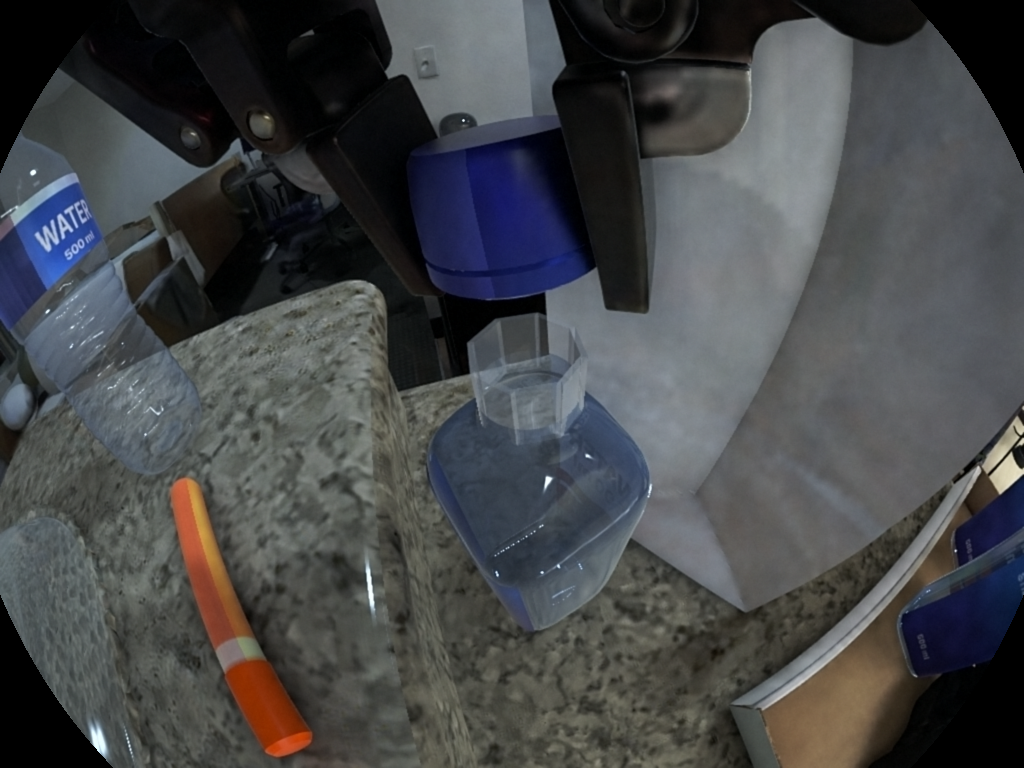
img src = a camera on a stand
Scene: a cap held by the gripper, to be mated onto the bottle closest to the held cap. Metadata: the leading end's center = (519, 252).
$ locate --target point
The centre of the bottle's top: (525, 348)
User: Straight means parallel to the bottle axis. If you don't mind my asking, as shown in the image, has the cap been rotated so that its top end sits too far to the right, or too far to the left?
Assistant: Its top end sits 7° too far to the left.

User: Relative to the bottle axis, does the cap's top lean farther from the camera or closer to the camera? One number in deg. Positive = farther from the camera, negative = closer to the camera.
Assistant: +1

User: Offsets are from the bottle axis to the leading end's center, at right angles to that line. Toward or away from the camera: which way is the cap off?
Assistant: Toward the camera

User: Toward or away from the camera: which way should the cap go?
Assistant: Away from the camera

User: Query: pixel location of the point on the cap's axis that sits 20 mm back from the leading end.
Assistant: (494, 139)

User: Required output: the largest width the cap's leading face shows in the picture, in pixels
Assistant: 184 px

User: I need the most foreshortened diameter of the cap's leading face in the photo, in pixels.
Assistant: 81 px

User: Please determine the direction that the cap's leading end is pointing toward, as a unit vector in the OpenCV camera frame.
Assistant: [0.19, 0.69, 0.70]

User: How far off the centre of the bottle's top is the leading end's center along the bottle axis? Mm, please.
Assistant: 23 mm

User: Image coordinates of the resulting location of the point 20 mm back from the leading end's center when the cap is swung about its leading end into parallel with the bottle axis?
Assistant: (510, 138)

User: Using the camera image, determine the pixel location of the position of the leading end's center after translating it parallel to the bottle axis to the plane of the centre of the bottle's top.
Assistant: (527, 352)
